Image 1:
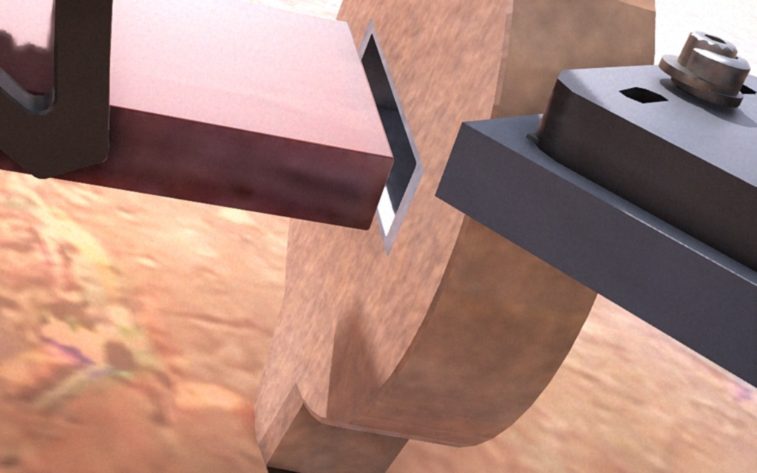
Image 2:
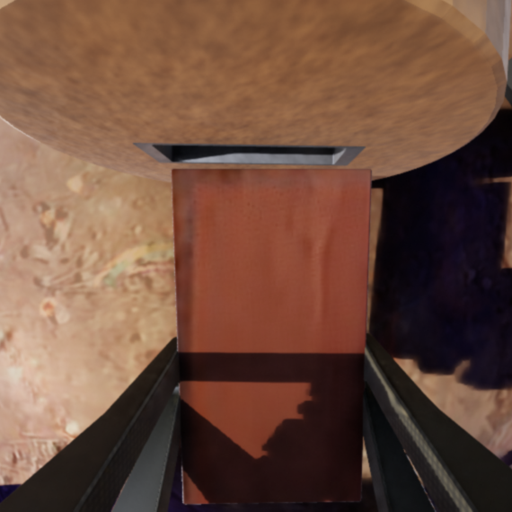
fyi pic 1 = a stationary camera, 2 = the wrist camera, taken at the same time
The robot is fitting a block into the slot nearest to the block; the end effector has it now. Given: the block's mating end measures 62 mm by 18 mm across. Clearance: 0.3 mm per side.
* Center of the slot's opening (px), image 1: (378, 128)
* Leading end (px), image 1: (358, 120)
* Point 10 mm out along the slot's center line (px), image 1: (337, 117)
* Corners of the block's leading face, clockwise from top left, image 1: (349, 21), (395, 159), (369, 232), (328, 88)
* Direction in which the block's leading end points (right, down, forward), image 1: [0.94, 0.15, 0.30]
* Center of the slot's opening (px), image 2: (251, 155)
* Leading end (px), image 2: (271, 174)
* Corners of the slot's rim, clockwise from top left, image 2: (151, 144), (347, 147), (334, 164), (172, 161)
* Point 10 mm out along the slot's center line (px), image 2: (251, 184)
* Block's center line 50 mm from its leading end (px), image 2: (271, 317)
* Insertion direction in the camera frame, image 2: [0.01, -1.00, -0.05]
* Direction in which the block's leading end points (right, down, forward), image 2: [0.00, -1.00, -0.10]
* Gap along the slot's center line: 7.3 mm
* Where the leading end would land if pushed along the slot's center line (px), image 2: (271, 152)
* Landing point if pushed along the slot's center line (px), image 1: (389, 127)
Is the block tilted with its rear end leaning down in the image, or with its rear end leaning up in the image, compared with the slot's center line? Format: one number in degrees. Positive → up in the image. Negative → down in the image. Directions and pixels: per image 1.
-2.9
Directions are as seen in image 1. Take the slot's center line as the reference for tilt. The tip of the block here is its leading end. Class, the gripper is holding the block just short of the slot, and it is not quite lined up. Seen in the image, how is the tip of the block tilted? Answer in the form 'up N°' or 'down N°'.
up 2.9°
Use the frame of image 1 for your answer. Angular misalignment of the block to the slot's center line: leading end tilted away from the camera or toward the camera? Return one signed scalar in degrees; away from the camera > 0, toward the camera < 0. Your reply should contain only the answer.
-0.3
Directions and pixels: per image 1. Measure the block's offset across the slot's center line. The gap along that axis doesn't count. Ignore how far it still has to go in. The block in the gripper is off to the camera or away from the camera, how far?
To the camera, 8.2 mm.
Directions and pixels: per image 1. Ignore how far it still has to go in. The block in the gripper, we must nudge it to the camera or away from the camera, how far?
Away from the camera, 8.2 mm.
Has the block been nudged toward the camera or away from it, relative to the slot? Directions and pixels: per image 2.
Toward it
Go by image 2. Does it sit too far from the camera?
No.
